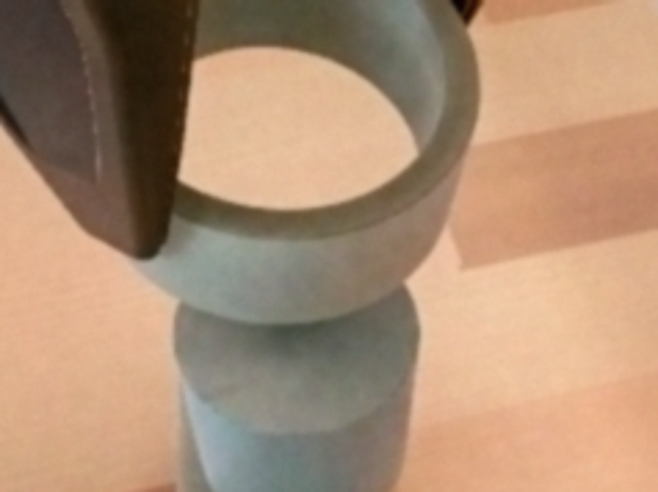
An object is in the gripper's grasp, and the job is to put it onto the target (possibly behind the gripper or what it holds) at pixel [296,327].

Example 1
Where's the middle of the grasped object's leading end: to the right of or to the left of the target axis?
left

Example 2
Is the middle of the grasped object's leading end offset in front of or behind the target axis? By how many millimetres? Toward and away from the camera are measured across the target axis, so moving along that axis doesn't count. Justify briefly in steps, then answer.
Bottom at (273, 166), target at (296, 327)
Gap along the axis ≈ 12.0 mm
Pushed straight on, it lands at (278, 238)
Its miss has a component of 89.5 px away from the viewer
Scale that way ≈ 6.91 px/mm
Offset = 89.5 / 6.91 = 13.0 mm
So: 13.0 mm behind

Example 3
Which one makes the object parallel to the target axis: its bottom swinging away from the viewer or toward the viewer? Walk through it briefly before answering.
Bottom at (273, 166)
10 mm back along its center line: (276, 101)
If it were straight, that would be at (267, 95)
The difference has a component of 6.0 px toward the viewer
At about 7.35 px/mm, that's 6.0 / 7.35 = 0.8 mm
Its back end leans asin(0.8 / 10) = 5° that way, so its bottom points away from the viewer
So: toward

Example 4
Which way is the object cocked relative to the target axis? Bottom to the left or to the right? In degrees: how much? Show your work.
Bottom at (273, 166)
10 mm back along its center line: (276, 101)
If it were straight, that would be at (267, 95)
The difference has a component of 7.9 px to the right
At about 9.86 px/mm, that's 7.9 / 9.86 = 0.8 mm
Its back end leans asin(0.8 / 10) = 5° that way, so its bottom points to the left
So: 5° left

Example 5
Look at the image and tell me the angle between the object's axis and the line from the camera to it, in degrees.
39
